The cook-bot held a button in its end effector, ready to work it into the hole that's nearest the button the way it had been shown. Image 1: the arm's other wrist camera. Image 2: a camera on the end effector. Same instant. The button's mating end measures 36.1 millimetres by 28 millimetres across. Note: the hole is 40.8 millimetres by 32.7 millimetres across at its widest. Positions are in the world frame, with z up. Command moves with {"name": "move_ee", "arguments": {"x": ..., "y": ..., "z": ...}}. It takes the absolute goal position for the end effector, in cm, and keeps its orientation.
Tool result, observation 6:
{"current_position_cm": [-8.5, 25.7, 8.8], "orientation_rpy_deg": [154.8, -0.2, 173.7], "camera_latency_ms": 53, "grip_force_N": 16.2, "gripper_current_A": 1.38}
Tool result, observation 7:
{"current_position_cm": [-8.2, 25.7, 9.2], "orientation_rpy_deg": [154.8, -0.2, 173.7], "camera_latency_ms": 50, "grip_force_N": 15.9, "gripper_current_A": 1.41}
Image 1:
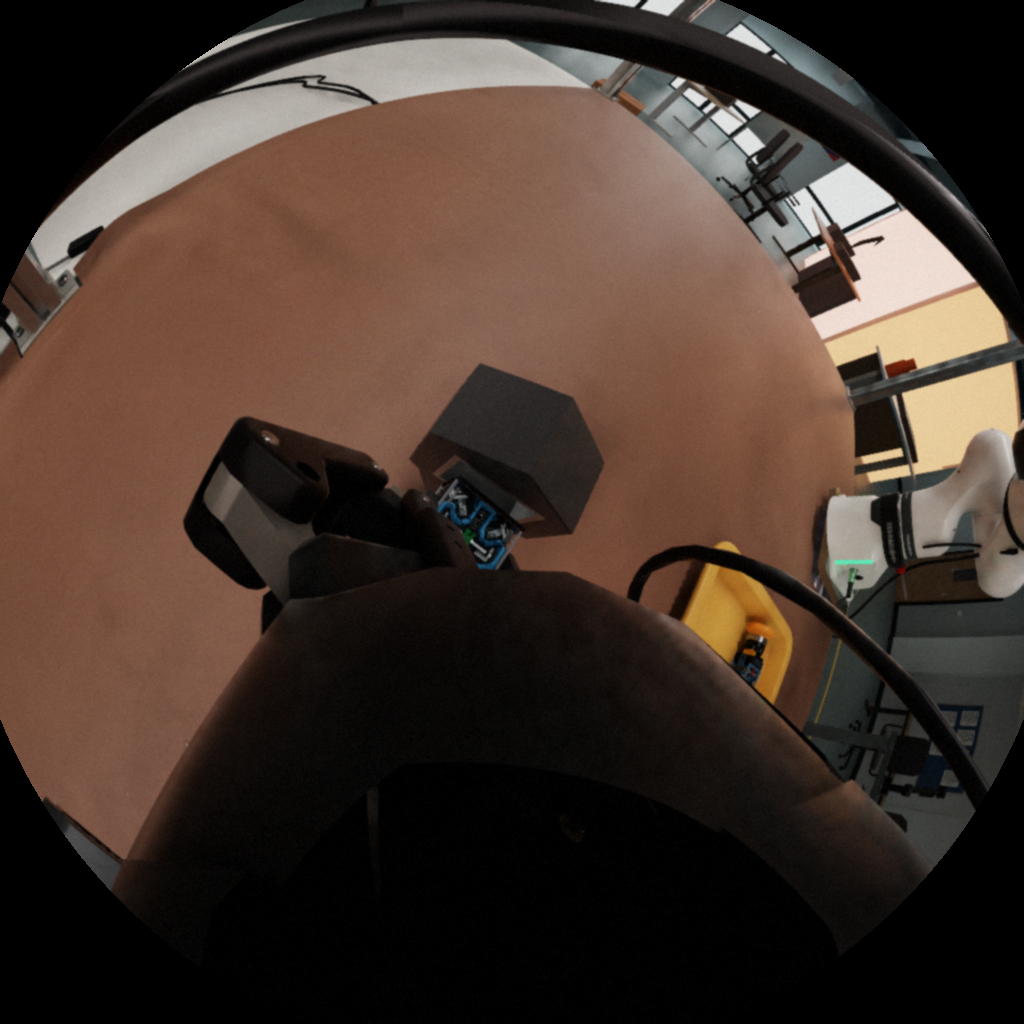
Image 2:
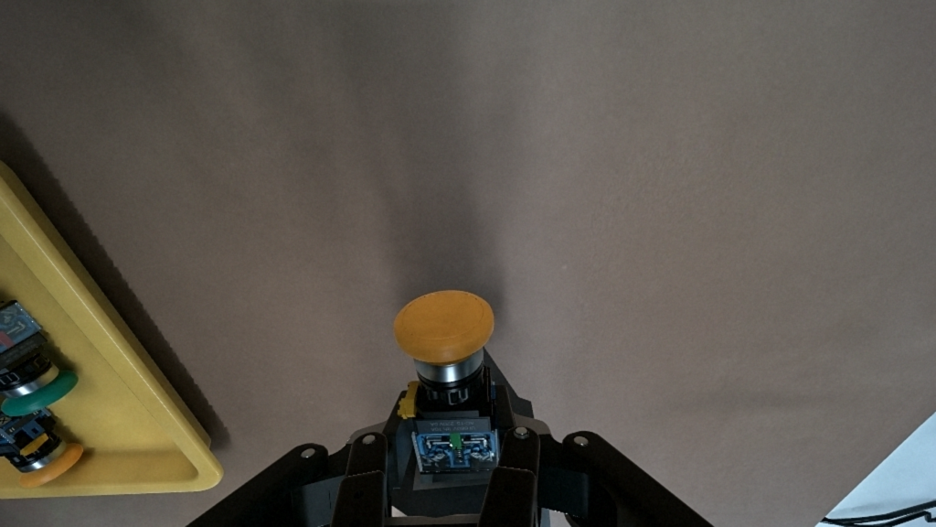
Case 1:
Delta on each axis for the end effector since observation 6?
[0.3, 0.0, 0.4]

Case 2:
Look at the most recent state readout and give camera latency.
50 ms

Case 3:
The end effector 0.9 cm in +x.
{"name": "move_ee", "arguments": {"x": -7.3, "y": 25.7, "z": 9.2}}
